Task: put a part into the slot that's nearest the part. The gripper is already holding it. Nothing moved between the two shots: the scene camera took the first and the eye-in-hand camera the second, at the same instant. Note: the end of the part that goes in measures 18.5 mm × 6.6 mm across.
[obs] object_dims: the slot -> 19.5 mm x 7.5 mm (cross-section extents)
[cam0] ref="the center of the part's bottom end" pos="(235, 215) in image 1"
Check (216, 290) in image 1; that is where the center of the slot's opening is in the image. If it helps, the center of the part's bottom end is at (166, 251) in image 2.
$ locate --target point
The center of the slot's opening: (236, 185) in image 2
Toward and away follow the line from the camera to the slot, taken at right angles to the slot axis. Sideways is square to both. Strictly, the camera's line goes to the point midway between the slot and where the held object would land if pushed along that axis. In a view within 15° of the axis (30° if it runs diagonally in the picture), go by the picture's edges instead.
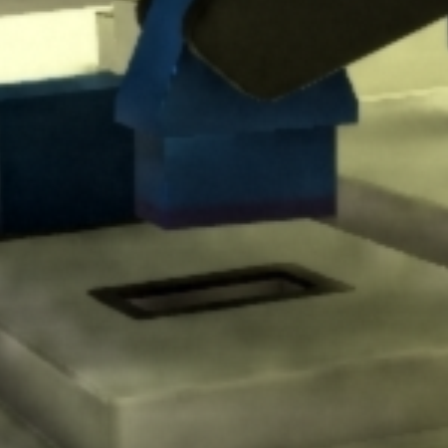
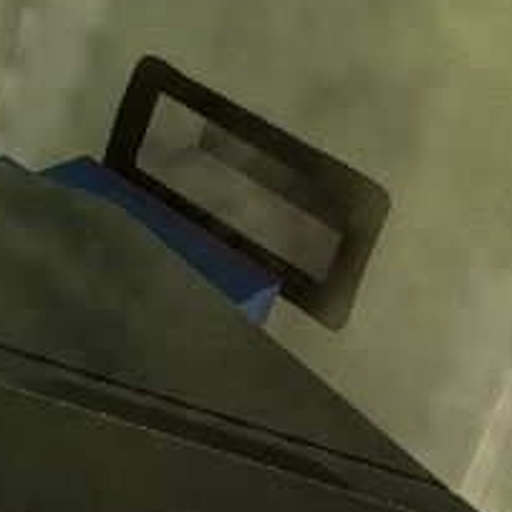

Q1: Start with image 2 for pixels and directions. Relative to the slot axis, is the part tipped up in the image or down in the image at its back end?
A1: Down

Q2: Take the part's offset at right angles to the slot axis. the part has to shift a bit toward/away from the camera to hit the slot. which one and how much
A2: toward, 2 mm

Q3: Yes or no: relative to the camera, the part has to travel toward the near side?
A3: Yes
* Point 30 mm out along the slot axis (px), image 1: (200, 2)
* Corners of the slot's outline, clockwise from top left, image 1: (113, 293), (281, 269), (322, 286), (147, 311)
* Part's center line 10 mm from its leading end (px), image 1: (234, 118)
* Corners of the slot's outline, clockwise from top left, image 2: (156, 88), (355, 205), (321, 290), (127, 168)
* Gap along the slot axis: 9 mm
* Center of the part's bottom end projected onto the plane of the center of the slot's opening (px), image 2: (225, 229)
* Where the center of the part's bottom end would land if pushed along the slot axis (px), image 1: (239, 298)
